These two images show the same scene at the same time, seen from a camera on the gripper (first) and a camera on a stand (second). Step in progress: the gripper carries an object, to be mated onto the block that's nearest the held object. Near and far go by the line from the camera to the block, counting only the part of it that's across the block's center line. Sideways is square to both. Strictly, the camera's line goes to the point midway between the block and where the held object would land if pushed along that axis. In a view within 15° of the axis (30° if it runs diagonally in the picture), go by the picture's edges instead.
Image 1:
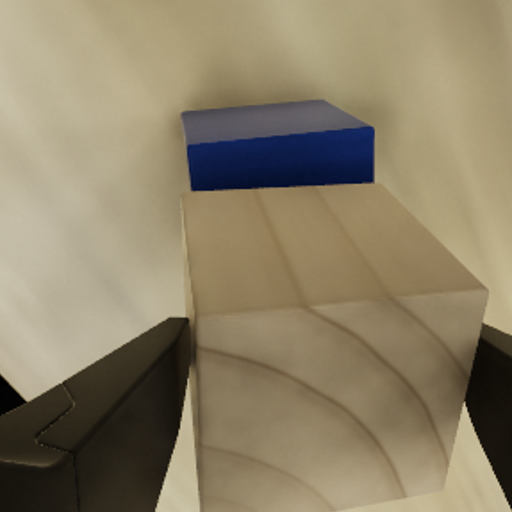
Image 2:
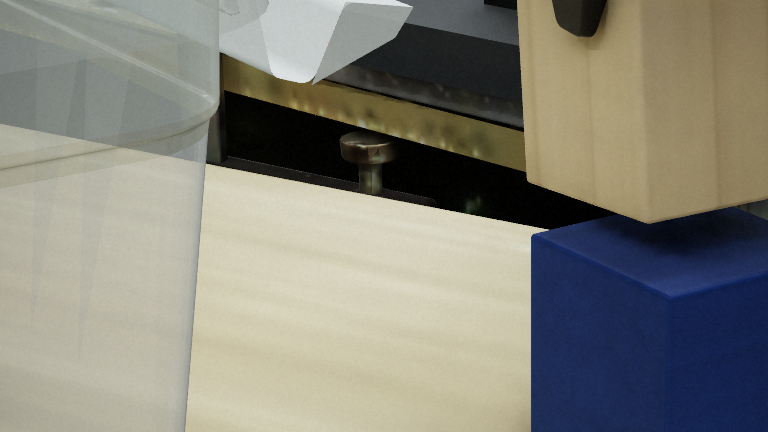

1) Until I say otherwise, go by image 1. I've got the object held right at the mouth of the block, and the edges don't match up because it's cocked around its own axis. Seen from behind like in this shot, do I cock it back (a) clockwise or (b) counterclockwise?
b
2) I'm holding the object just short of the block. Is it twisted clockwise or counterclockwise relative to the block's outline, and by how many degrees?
Clockwise, 4 degrees.
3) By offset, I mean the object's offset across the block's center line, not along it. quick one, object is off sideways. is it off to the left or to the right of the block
to the left
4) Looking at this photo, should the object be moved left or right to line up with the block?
It should be moved right.
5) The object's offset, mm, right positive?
-7.9 mm
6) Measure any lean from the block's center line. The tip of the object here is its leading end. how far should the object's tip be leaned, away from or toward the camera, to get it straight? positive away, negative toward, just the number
+5°
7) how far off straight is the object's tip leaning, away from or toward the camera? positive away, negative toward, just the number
-5°
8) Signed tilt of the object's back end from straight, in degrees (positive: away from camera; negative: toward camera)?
+5°
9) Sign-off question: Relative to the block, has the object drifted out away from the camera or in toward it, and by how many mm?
Out away from the camera, 6.9 mm
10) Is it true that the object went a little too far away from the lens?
Yes
